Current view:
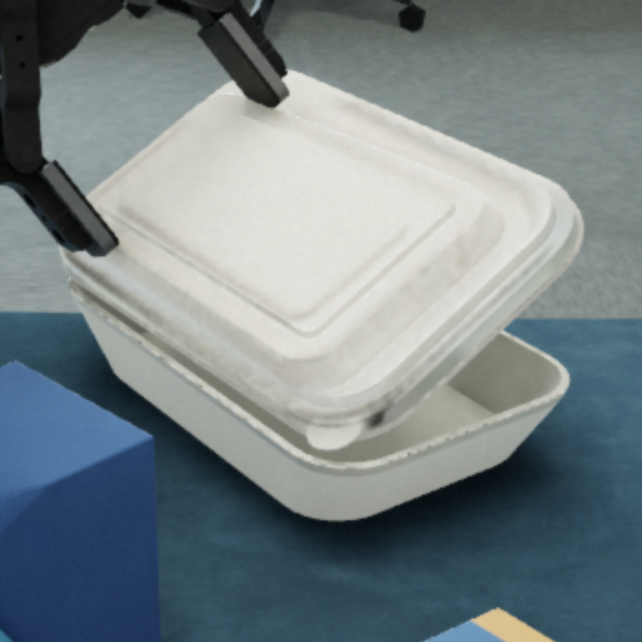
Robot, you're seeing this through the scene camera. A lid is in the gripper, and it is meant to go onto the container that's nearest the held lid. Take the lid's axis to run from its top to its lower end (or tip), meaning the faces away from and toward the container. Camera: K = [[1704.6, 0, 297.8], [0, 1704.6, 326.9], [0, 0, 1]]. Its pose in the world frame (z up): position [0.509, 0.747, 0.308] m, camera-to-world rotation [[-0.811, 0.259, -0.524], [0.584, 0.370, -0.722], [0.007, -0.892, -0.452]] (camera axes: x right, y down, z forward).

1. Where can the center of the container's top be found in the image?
[306, 324]

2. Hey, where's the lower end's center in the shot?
[304, 240]

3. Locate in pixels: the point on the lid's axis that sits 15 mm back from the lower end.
[289, 210]

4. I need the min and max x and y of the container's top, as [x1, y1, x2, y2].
[46, 209, 598, 483]

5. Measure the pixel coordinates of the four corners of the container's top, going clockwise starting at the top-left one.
[46, 274], [286, 209], [598, 381], [333, 483]

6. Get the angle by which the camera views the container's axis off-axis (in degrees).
63°

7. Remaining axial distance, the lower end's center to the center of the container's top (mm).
29.0 mm

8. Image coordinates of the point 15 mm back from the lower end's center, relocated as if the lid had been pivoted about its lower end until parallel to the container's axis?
[305, 201]

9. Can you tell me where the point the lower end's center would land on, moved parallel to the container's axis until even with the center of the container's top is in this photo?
[303, 313]

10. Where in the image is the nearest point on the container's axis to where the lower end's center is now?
[307, 251]

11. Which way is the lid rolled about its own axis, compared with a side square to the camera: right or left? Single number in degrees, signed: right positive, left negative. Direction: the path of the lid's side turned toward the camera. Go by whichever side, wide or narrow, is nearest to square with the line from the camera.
23

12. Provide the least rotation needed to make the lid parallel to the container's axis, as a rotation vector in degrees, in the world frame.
[1, -27, 0]

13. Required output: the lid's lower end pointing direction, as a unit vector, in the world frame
[-0.45, -0.02, -0.89]

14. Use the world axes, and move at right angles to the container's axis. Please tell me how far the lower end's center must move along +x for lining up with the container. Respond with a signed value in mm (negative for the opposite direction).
4.9

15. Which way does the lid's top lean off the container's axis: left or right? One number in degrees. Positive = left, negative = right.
20

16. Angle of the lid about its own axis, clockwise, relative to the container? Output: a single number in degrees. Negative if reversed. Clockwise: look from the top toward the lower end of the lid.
-1

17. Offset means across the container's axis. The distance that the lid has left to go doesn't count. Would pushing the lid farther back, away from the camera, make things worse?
Yes

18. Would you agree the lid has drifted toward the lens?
No

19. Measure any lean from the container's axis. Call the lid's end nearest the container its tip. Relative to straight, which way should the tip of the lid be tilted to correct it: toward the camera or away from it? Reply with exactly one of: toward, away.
toward

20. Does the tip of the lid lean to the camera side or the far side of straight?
It leans to the far side, by 18°.
